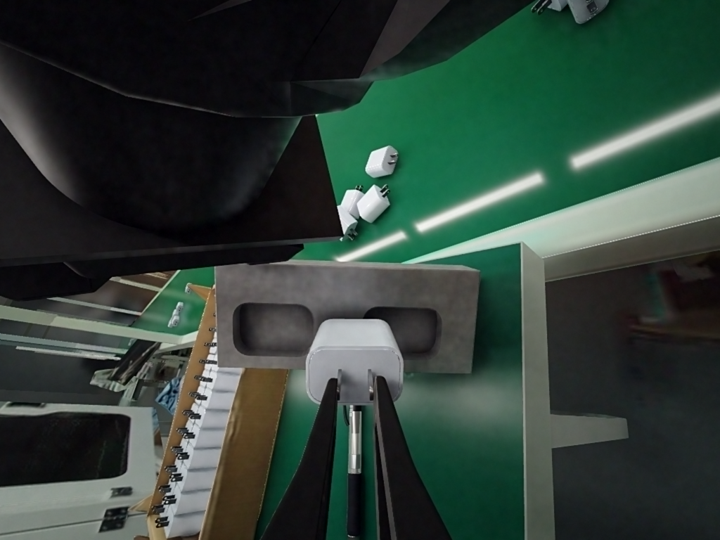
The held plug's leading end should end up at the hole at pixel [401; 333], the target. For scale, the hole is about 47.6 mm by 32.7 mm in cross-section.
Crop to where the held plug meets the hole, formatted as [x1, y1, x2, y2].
[190, 260, 470, 540]
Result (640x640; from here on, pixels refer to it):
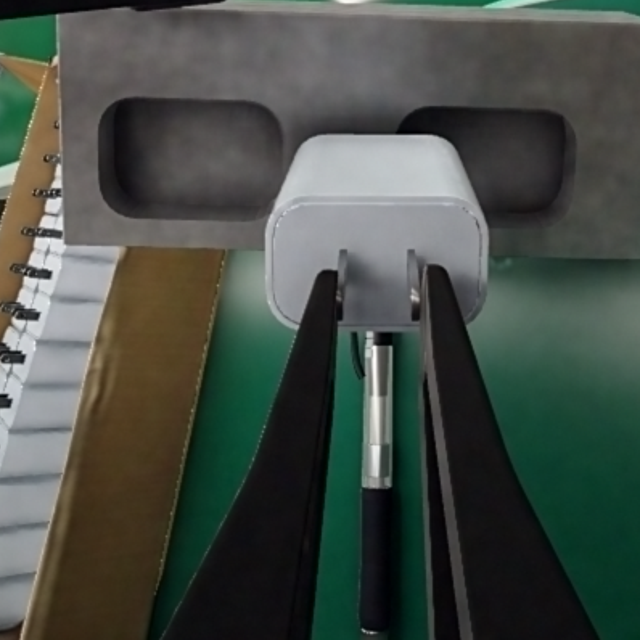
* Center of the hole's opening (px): (484, 168)
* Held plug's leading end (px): (377, 186)
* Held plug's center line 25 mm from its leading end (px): (377, 226)
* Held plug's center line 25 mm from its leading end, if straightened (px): (376, 229)
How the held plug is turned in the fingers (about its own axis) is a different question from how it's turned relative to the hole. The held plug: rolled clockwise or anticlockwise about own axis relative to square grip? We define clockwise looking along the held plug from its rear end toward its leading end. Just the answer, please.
Anticlockwise
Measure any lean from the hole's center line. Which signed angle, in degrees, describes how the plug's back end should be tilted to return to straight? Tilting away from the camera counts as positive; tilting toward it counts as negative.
+2°
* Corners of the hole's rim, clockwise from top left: (395, 104), (579, 110), (570, 230), (391, 225)
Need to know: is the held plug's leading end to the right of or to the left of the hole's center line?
Left
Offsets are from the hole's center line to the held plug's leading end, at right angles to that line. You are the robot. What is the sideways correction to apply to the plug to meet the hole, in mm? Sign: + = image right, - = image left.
+28 mm
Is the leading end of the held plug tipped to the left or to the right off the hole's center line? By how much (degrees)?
1° left
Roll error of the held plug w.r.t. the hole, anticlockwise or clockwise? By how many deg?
1° anticlockwise
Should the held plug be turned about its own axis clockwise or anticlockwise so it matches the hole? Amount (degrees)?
1° clockwise
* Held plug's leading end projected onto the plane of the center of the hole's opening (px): (377, 178)
